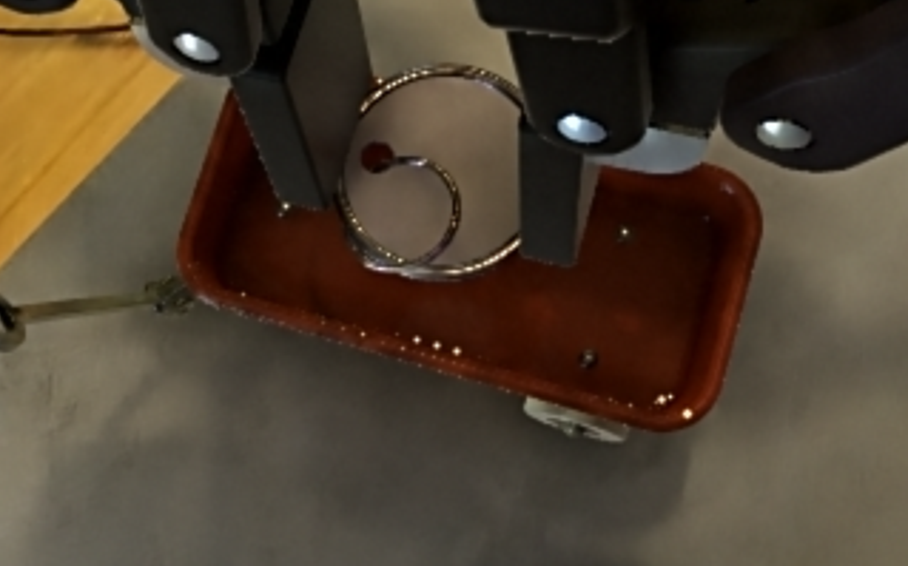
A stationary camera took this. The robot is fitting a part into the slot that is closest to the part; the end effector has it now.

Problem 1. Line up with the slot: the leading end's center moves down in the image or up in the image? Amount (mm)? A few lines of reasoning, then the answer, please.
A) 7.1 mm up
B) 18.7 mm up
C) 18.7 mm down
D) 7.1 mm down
Leading end at [436, 176], slot at [466, 234]
Gap along the axis ≈ 59.4 mm
Pushed straight in, it lands at [441, 273]
Its miss has a component of 38.6 px down in the image
Scale that way ≈ 5.42 px/mm
Offset = 38.6 / 5.42 = 7.1 mm
Final answer: A

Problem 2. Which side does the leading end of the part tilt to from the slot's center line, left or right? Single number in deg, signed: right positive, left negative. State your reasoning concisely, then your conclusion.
Leading end at [436, 176]
10 mm back along its center line: [431, 144]
If it were straight, that would be at [435, 153]
The difference has a component of 3.9 px left
At about 7.89 px/mm, that's 3.9 / 7.89 = 0.5 mm
Its rear end leans asin(0.5 / 10) = 3° that way, so its leading end points right
Final answer: +3
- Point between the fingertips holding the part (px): [444, 166]
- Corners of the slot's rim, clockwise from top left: [253, 56], [758, 190], [695, 426], [180, 278]
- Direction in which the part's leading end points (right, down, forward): [0.12, 0.29, 0.95]
